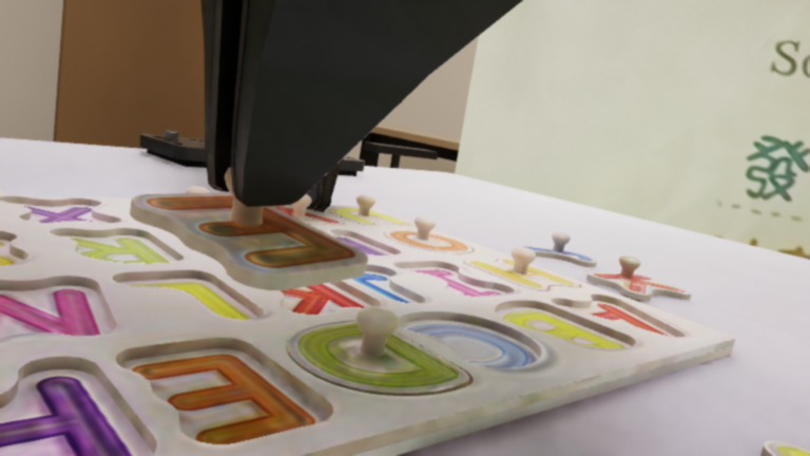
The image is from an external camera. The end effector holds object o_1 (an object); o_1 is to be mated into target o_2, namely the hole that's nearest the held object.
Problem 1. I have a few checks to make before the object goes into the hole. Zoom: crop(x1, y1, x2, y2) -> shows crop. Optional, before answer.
crop(70, 66, 460, 456)
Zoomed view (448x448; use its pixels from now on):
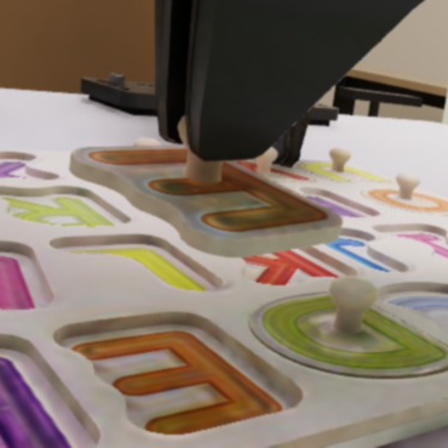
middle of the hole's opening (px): x=176, y=362
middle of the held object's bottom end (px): x=204, y=201
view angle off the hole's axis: 65 deg
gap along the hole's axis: 31 mm
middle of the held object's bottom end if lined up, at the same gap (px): x=196, y=198
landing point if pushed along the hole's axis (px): x=182, y=366
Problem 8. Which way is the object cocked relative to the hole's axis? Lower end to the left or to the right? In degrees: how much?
left, 3 deg
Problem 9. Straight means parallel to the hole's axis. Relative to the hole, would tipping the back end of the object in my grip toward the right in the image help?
No
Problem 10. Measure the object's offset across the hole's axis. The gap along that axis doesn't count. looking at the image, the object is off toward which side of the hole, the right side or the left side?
the right side
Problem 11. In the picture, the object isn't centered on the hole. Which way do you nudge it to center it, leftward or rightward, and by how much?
Leftward, 1 mm
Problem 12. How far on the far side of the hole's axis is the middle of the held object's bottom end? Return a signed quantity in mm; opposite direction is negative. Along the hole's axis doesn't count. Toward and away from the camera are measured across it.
-2
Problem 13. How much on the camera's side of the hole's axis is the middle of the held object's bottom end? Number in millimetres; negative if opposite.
2
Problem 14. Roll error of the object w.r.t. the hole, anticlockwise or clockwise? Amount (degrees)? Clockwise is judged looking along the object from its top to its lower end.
anticlockwise, 9 deg
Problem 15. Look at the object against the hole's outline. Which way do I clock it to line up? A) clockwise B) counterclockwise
A
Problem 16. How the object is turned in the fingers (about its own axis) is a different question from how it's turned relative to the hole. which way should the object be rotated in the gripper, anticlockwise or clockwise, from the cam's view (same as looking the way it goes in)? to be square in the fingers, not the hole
clockwise
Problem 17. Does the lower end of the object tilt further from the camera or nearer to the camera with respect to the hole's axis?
further
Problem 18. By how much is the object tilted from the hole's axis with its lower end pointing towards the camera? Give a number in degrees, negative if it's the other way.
-5
